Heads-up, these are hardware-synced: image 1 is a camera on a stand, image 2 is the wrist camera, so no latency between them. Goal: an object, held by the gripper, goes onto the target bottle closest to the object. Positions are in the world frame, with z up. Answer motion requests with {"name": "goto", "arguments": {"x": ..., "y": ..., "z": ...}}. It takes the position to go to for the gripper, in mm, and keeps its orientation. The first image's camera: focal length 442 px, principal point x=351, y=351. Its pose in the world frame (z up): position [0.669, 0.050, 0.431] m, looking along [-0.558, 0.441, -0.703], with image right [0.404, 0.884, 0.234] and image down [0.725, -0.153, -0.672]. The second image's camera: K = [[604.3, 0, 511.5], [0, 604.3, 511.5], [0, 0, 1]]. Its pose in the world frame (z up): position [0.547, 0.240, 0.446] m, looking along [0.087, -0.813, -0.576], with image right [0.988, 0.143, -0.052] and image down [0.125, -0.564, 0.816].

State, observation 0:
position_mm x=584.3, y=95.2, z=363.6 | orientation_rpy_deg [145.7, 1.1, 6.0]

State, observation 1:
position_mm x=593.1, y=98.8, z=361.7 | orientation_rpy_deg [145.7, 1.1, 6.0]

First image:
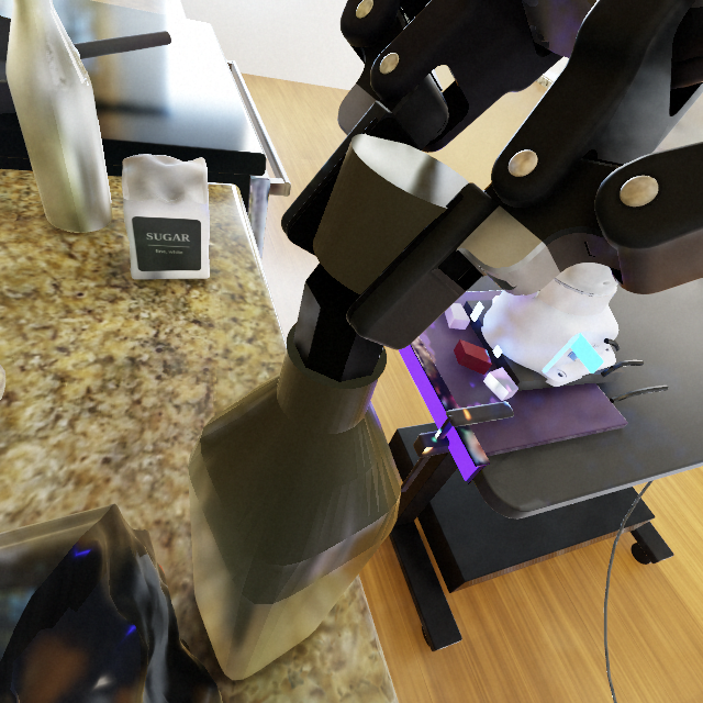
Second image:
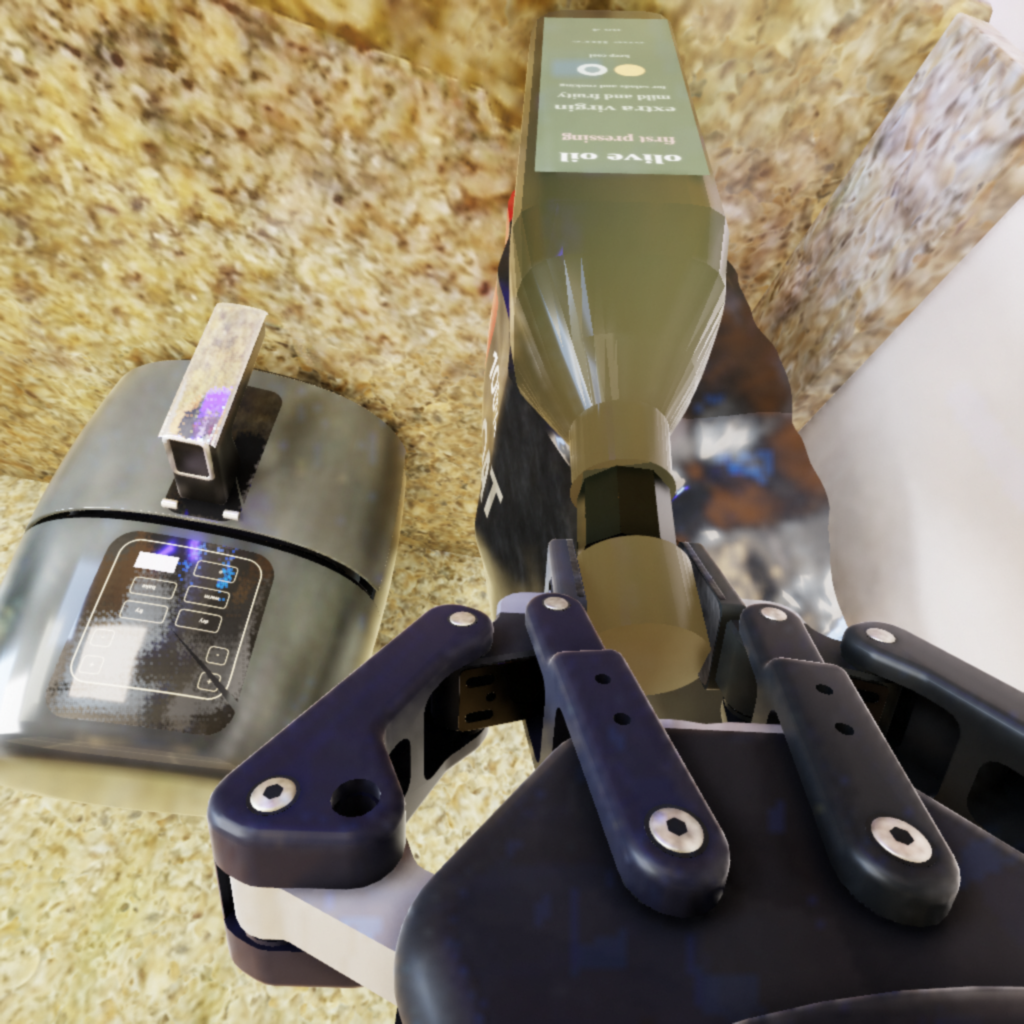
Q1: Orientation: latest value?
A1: [145.7, 1.1, 6.0]
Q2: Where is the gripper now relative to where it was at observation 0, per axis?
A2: x=8.8, y=3.6, z=-1.9
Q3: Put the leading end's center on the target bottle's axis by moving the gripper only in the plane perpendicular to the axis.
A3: {"name": "goto", "arguments": {"x": 594.2, "y": 95.5, "z": 361.7}}
